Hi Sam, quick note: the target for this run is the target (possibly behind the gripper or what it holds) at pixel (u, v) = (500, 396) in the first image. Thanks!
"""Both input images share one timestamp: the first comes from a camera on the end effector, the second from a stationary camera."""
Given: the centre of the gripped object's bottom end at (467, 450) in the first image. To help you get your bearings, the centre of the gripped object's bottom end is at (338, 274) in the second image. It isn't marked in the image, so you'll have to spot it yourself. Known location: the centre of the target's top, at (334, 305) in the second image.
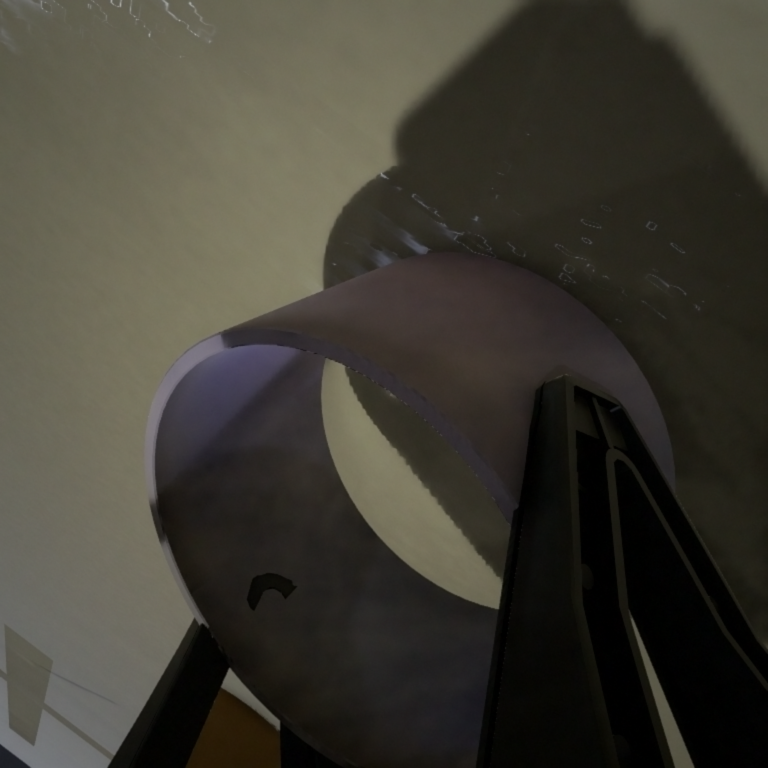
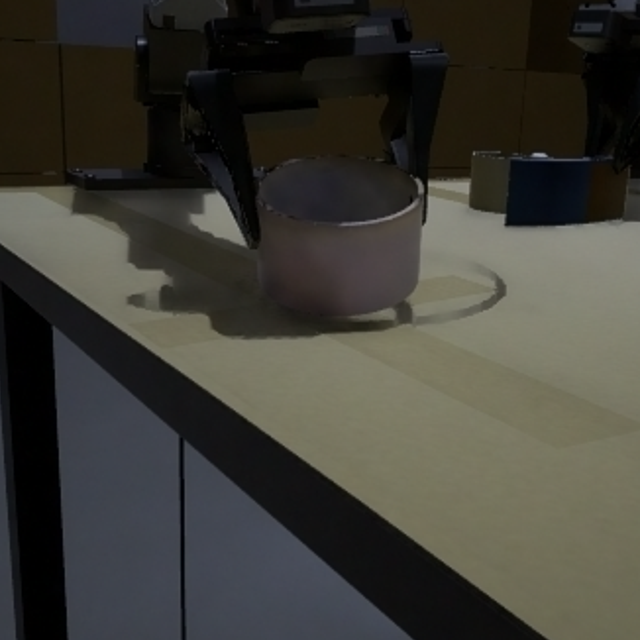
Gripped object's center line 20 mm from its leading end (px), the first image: (414, 495)
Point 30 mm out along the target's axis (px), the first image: (443, 494)
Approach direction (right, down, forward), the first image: [0.47, -0.62, 0.63]
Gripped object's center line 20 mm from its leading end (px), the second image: (338, 239)
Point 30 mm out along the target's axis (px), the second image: (336, 247)
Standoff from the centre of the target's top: 16.2 mm
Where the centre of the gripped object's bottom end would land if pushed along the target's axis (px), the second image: (337, 304)
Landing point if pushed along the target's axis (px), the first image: (496, 400)
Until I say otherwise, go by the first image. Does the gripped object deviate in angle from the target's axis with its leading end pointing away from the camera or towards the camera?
Away
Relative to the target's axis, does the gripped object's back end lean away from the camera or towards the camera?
Towards
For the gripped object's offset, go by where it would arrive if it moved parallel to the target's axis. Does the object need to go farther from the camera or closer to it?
Closer to the camera, by 1.8 mm.
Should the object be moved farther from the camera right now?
No
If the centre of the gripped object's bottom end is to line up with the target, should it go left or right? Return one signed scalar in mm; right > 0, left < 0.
0.4
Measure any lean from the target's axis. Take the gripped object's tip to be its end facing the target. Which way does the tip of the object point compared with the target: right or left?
Right
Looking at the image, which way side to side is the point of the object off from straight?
Right
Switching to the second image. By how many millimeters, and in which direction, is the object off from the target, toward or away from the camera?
0.9 mm away from the camera
